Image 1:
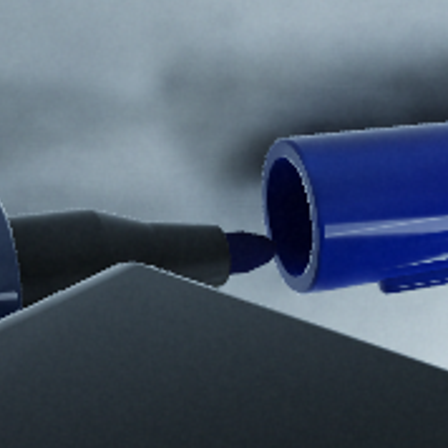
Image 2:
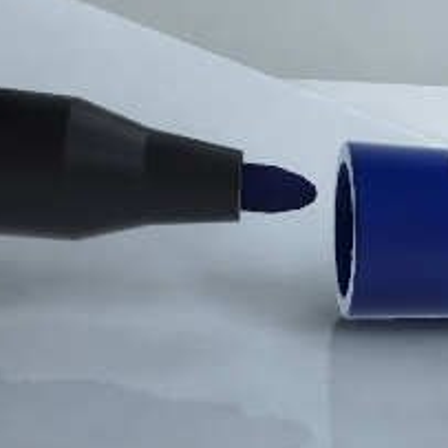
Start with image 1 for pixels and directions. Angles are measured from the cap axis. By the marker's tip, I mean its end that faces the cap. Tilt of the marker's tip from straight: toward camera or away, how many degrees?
Away, 5°
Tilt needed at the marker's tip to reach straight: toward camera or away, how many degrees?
Toward, 5°
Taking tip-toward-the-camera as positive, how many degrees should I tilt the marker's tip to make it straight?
5 degrees
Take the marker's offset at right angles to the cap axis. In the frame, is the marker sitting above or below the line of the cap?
Below
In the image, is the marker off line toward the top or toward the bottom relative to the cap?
Toward the bottom
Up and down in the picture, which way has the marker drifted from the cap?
Down
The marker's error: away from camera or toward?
Toward the camera.
